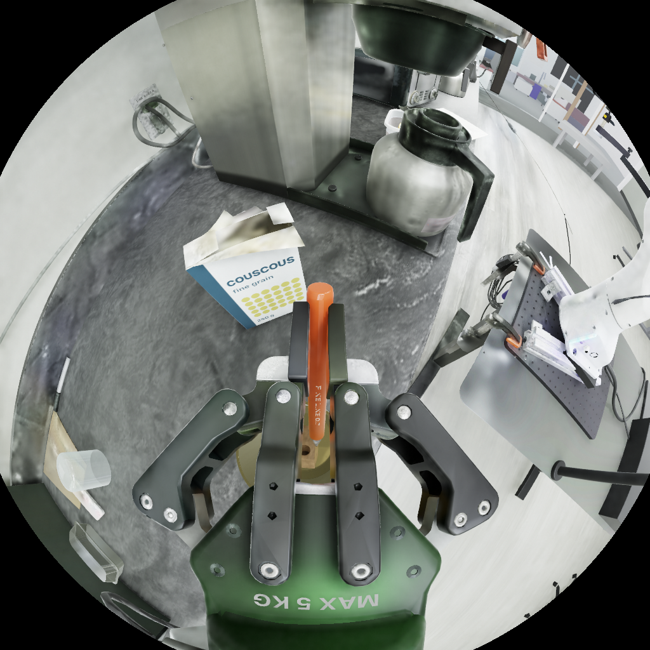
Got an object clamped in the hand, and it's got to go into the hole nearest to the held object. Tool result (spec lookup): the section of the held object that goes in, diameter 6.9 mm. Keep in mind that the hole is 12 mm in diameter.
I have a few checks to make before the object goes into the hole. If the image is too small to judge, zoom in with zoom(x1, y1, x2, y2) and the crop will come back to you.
zoom(270, 400, 370, 500)
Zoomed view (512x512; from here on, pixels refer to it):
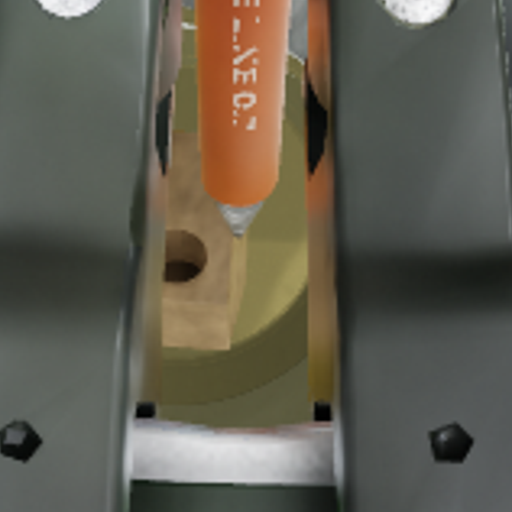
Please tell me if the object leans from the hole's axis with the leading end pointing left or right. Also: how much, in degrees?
0°
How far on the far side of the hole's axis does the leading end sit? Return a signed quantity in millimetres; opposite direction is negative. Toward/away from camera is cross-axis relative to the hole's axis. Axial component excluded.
-9.4
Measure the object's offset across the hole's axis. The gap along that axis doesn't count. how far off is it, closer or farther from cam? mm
closer, 9.4 mm
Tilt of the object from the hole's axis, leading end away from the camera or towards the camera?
away
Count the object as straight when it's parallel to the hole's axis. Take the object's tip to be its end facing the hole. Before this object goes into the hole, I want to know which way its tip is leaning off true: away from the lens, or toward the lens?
Away from the lens
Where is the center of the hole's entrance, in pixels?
[175, 256]
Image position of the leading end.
[238, 235]
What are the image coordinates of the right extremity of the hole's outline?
[207, 255]
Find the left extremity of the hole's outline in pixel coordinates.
[142, 256]
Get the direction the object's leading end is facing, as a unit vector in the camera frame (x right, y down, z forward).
[-0.03, 0.81, 0.59]
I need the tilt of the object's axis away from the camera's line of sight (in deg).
26
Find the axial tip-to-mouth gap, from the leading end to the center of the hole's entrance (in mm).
23.2
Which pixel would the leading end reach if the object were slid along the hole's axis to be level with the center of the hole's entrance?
[237, 297]
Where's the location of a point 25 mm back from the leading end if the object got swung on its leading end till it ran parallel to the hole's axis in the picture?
[238, 154]
